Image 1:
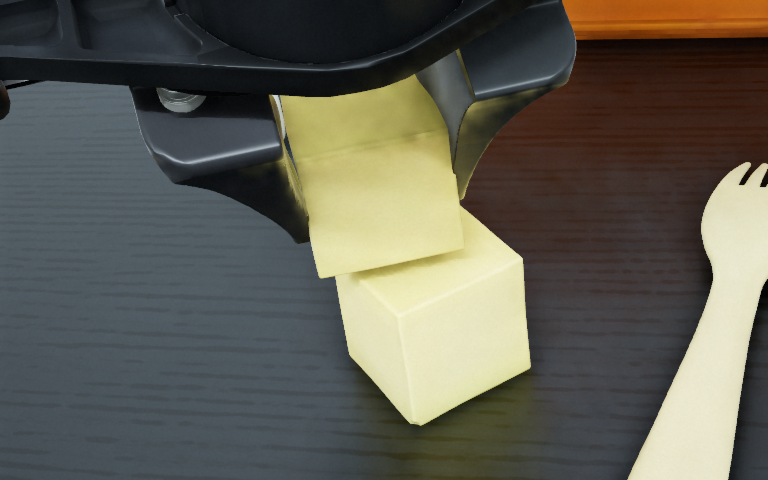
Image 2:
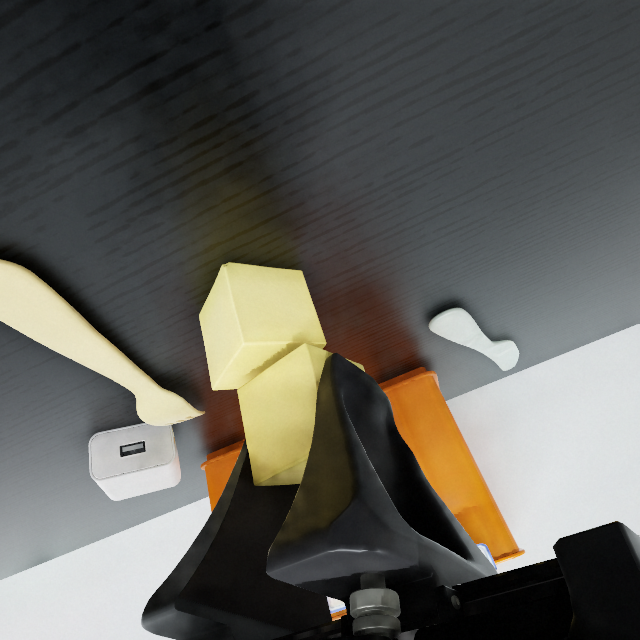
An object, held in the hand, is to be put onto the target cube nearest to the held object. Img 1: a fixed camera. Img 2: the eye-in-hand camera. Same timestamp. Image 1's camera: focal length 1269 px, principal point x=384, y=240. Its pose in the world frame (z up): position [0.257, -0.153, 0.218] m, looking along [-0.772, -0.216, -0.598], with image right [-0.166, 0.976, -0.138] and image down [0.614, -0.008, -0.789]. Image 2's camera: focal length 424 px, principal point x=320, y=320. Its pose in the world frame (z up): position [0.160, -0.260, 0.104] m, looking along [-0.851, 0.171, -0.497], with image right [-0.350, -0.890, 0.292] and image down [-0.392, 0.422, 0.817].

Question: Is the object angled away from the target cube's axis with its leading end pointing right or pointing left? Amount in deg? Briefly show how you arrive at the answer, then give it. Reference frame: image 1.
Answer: Leading end at x=380, y=219
30 mm back along its center line: x=363, y=118
If it were straight, that would be at x=361, y=112
The difference has a component of 1.0 px right
At about 4.5 px/mm, that's 1.0 / 4.5 = 0.2 mm
Its tail end leans asin(0.2 / 30) = 0° that way
Answer: 0°

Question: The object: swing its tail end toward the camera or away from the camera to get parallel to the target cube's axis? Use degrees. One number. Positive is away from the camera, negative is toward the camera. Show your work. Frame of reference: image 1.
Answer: If it were straight, the object would be seen about 54° from end-on
It's seen about 50° from end-on
Its tail end leans 54 - 50 = 4° toward the camera, so its leading end points away from the camera
Answer: +4

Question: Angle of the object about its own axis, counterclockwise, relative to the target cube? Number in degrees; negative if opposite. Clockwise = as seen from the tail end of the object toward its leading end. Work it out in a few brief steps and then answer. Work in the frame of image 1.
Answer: Across its leading end, its midline runs from x=310, y=234 to x=451, y=205
Matched to the target cube, that would run from x=317, y=249 to x=441, y=190
So it's rolled about 20° clockwise
Answer: -20

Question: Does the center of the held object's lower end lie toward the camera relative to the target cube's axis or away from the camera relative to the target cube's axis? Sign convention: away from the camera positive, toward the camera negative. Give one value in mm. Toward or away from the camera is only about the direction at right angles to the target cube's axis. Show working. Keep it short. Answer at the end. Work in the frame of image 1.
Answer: Image 1: leading end at x=380, y=219, target cube at x=423, y=250
Image 2: leading end at x=301, y=376, target cube at x=269, y=368
Let g be the gap along the axis, d the offset away from image 1's camera, and s the offset to the right in image 1
s ≈ -8.8 mm
In image 1 it looks 8.7 mm out along the axis: 0.79 g + 0.61 d + 0.01 s = 8.7
In image 2 it looks 10.5 mm across the axis (right is positive): 0.58 d - 0.81 s = 10.5
Solving: g = 6.6 mm, d = 5.8 mm
Answer: +5.8

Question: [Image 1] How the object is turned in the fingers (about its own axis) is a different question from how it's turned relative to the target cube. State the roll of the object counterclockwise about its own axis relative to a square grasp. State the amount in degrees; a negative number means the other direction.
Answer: -2

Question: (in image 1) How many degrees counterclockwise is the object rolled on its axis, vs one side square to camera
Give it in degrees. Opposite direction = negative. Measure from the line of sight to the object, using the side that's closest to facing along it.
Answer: +4

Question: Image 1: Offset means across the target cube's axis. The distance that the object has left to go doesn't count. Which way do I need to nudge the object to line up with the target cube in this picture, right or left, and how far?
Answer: Right, 8.8 mm

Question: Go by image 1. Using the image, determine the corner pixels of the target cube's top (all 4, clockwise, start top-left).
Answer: x=327, y=244, x=447, y=191, x=524, y=256, x=397, y=317

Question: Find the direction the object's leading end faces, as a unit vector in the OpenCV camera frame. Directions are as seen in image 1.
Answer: [0.12, 0.74, 0.66]

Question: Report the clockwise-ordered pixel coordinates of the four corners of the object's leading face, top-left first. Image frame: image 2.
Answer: x=236, y=388, x=304, y=340, x=363, y=364, x=299, y=403

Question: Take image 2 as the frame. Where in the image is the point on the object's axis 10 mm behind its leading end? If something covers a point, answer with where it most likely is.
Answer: x=307, y=400

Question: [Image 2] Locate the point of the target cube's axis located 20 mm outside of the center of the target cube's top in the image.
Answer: x=282, y=418

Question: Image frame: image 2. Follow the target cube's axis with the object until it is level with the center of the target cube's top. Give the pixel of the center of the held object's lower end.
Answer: x=296, y=360

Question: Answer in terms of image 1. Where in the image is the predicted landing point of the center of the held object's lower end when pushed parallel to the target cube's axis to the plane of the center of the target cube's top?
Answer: x=384, y=242
